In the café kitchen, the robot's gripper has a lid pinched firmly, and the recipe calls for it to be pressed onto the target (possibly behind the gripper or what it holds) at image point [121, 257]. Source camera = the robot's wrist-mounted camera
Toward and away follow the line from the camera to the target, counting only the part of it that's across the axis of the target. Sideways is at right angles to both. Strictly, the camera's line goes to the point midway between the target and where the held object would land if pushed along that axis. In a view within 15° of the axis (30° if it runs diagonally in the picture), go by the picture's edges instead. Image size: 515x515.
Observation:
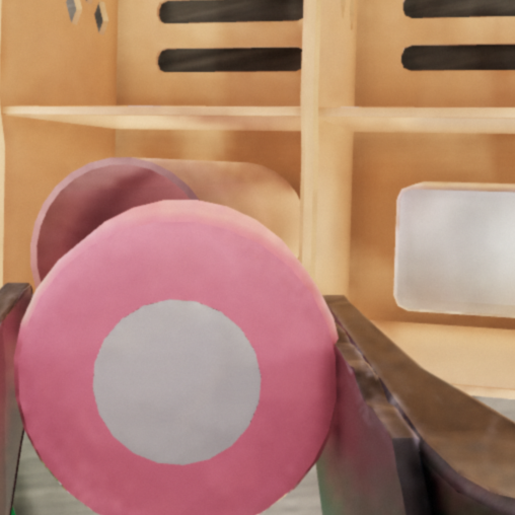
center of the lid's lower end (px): [182, 339]
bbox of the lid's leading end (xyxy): [43, 200, 322, 476]
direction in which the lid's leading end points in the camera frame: [0.02, -0.07, 1.00]
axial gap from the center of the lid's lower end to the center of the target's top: 40.0 mm
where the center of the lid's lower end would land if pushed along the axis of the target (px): [239, 304]
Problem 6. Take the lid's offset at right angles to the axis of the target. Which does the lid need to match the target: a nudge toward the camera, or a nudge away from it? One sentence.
It needs a nudge away from the camera.
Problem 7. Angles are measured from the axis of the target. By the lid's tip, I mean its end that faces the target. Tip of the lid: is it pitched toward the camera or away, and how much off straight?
Away, 13.1°
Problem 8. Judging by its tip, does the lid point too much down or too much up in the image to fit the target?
up
